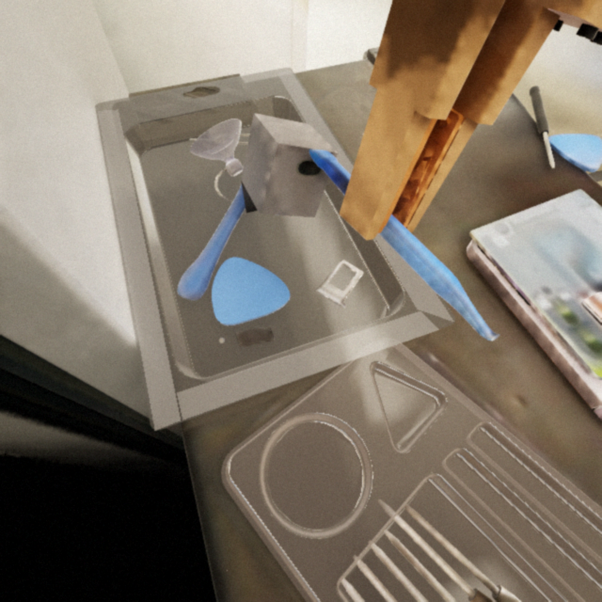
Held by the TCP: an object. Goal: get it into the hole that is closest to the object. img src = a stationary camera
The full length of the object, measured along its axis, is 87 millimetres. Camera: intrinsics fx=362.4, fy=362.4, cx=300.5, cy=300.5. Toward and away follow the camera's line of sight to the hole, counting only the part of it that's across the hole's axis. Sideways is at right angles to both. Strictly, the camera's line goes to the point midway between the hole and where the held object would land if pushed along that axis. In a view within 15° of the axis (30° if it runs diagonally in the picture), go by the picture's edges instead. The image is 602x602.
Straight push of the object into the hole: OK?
Not yet. Tilt the object's tail end 13° toward the viewer, pivoting on its leading end. Move the object 0.0059 m to the left and 0.0047 m away from the viewer. Then push it straight in.
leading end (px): (316, 150)
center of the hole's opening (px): (309, 168)
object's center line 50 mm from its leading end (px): (405, 241)
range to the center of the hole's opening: 14.6 cm
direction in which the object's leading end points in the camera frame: [-0.51, -0.73, 0.46]
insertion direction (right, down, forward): [-0.36, -0.68, 0.63]
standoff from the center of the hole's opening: 0.0021 m
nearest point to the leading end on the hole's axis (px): (312, 170)
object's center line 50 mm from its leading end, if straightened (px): (387, 228)
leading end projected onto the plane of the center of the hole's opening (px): (314, 148)
